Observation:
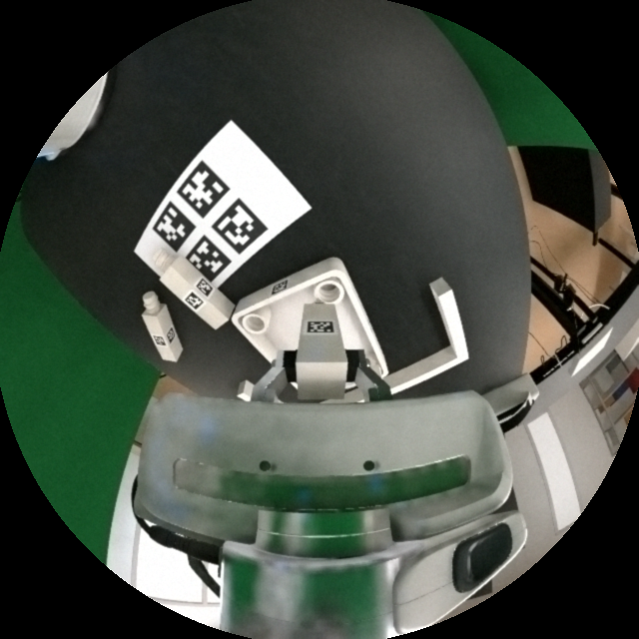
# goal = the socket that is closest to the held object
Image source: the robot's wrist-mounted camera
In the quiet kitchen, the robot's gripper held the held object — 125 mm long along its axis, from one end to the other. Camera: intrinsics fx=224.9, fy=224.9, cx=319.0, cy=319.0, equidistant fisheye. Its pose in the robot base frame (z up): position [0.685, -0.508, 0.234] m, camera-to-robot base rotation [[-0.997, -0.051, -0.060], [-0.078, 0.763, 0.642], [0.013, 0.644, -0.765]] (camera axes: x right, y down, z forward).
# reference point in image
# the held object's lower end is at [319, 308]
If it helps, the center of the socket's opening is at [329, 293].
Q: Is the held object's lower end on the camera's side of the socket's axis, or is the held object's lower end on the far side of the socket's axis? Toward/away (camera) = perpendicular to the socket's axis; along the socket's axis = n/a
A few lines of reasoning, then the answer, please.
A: Leading end at [319, 308], socket at [329, 293]
Gap along the axis ≈ 4.8 mm
Pushed straight in, it lands at [319, 305]
Its miss has a component of 12.0 px away from the camera
Scale that way ≈ 0.74 px/mm
Offset = 12.0 / 0.74 = 16.2 mm
=> Far side
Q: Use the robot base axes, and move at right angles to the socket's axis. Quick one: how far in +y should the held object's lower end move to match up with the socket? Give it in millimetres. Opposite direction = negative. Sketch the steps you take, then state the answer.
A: Move right ≈ 11.6 mm, along [-0.99, -0.13, 0.00]
Move away from the camera ≈ -16.2 mm, along [-0.13, 0.99, 0.00]
y: 11.6 × -0.13 + -16.2 × 0.99 = -17.5 mm
=> -17.5
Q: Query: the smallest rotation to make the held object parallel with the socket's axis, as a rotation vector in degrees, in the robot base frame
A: [-16, -1, 0]
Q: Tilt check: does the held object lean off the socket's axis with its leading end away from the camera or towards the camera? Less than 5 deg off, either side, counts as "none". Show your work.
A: If it were straight, the held object would be seen about 37° from end-on
It's seen about 21° from end-on
Its rear end leans 37 - 21 = 16° towards the camera, so its leading end points away from the camera
=> Away
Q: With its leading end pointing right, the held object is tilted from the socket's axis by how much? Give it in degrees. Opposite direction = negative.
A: -1
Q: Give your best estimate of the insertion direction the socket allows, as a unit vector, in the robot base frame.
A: [0.00, 0.00, -1.00]
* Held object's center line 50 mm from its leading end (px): [319, 328]
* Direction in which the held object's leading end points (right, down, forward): [-0.01, -0.40, 0.92]
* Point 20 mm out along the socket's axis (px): [329, 304]
